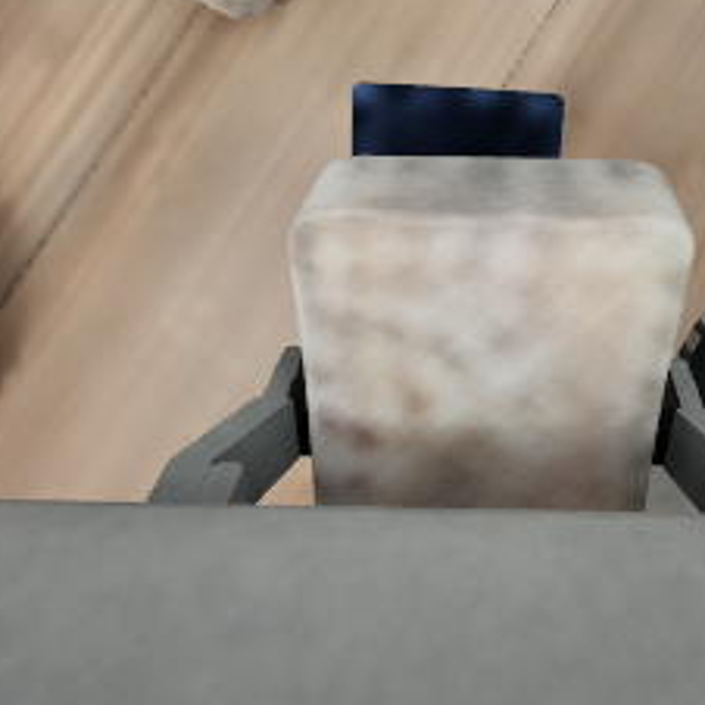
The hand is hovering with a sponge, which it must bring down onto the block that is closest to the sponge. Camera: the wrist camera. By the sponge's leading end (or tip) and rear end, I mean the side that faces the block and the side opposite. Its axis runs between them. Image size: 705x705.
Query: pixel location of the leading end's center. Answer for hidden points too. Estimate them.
(485, 369)

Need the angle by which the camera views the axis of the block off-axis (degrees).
12°

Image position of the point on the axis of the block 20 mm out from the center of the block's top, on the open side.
(448, 318)

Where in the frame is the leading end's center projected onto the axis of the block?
(446, 327)

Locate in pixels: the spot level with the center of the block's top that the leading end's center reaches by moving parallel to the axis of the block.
(486, 337)

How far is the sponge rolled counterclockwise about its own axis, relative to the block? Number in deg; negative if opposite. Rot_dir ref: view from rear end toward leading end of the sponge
0

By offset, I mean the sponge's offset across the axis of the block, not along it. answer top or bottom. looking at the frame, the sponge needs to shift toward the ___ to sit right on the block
top

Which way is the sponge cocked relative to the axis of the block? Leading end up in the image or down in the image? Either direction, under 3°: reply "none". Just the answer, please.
up

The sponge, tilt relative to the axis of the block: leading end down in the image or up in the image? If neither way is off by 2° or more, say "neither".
up
